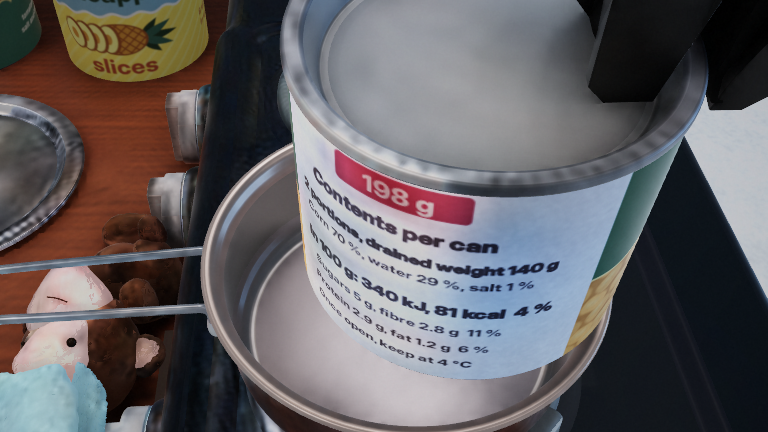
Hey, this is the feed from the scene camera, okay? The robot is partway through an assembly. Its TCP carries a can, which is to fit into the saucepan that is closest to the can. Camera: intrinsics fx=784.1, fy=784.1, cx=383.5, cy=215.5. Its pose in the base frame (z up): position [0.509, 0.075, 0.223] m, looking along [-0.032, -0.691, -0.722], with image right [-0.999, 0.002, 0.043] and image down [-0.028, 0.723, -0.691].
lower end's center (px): (459, 241)
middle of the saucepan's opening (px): (408, 254)
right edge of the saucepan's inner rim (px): (601, 280)
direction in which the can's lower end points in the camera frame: [-0.01, 0.63, 0.78]
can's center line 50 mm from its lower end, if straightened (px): (493, 41)
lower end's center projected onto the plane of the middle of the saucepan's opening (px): (450, 293)
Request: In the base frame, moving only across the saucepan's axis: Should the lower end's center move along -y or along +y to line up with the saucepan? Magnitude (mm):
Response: -y, 11.4 mm
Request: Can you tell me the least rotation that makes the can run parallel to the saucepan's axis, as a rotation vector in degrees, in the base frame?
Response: [5, -2, 0]
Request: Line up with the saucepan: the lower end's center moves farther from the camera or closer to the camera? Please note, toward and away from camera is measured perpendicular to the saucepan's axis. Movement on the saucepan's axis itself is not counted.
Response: farther
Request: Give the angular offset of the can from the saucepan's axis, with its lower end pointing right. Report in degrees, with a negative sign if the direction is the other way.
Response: 1
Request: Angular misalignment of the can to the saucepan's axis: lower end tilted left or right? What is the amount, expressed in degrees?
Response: right, 1°
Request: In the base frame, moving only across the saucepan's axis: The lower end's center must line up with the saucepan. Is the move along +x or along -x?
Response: +x
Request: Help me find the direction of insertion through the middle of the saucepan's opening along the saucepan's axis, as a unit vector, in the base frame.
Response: [0.00, 0.00, -1.00]
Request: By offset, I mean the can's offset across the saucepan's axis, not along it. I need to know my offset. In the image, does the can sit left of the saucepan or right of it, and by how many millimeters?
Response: Right of it, 10.9 mm
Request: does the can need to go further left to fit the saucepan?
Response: yes
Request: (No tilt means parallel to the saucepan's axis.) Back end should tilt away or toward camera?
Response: away
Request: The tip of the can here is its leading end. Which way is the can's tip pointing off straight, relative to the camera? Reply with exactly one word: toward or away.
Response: away
